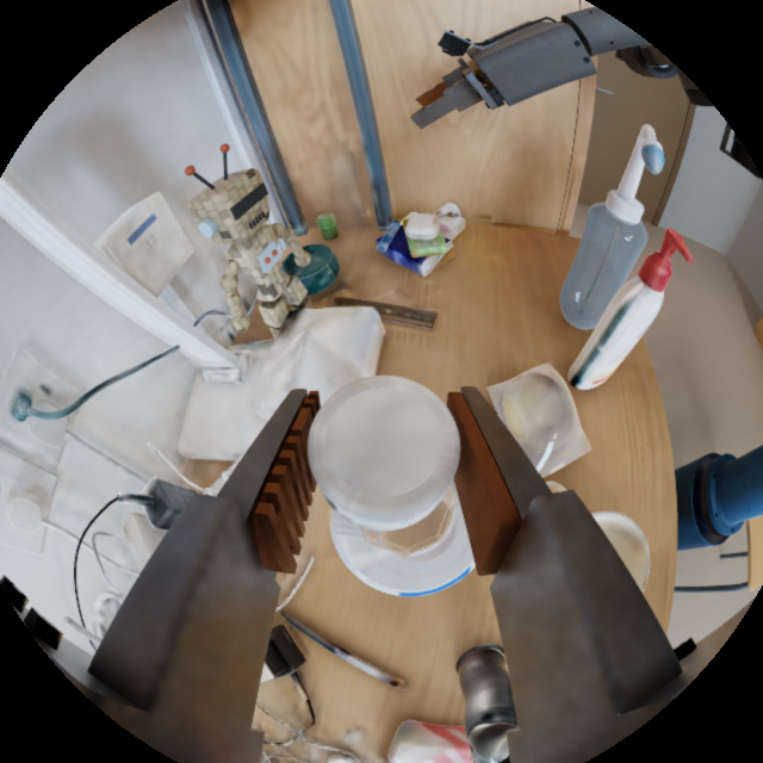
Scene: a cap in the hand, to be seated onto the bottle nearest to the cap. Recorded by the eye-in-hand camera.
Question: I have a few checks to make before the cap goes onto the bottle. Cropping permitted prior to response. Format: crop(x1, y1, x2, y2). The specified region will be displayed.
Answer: crop(260, 350, 550, 640)
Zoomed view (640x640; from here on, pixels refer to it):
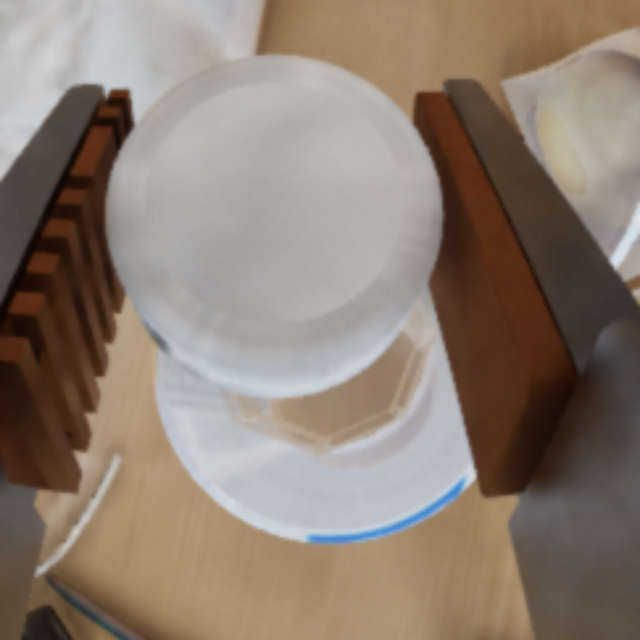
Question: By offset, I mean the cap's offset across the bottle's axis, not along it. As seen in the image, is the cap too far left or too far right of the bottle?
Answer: Too far left
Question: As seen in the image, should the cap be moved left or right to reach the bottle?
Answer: Right
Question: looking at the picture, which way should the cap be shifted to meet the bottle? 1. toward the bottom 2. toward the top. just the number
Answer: 1
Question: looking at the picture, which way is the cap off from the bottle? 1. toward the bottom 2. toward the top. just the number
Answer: 2
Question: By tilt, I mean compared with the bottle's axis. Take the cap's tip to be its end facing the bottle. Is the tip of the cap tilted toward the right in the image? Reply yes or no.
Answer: no
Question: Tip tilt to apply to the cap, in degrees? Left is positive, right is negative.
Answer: -8°
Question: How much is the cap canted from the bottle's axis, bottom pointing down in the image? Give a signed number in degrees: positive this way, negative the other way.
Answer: +1
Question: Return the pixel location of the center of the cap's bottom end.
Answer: (273, 251)
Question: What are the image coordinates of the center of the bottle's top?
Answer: (316, 339)
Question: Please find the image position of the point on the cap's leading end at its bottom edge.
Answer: (273, 398)
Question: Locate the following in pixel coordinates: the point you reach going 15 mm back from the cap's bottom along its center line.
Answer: (274, 203)
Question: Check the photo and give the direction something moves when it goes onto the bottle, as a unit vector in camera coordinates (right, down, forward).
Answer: [0.15, 0.49, 0.86]
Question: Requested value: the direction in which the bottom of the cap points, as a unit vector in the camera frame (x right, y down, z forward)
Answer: [0.00, 0.52, 0.86]
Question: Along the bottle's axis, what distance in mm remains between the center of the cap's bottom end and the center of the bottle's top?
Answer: Hard to tell from nearly end-on: about 0 to 6 mm. A look from the side would settle it.
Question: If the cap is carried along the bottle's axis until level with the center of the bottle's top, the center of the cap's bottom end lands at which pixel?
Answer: (278, 259)
